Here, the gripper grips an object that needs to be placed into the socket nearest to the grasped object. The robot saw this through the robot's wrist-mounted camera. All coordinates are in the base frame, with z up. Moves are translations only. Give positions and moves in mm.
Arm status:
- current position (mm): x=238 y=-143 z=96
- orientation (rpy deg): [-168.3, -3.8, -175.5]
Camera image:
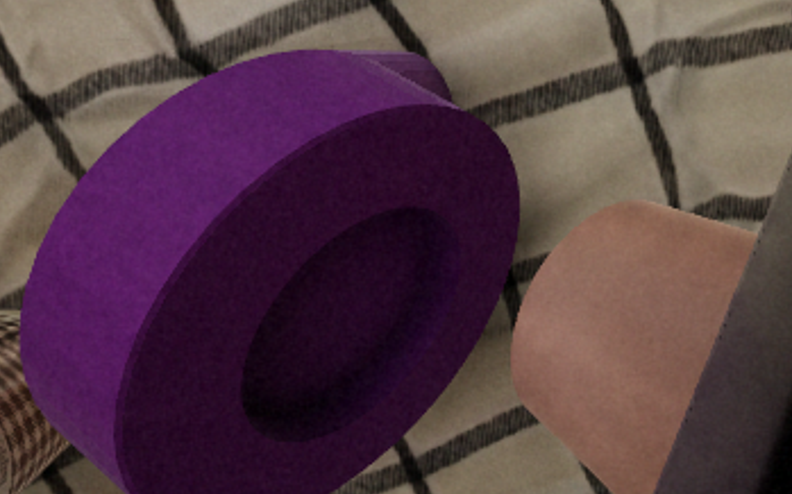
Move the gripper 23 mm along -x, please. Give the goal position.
x=215 y=-143 z=96
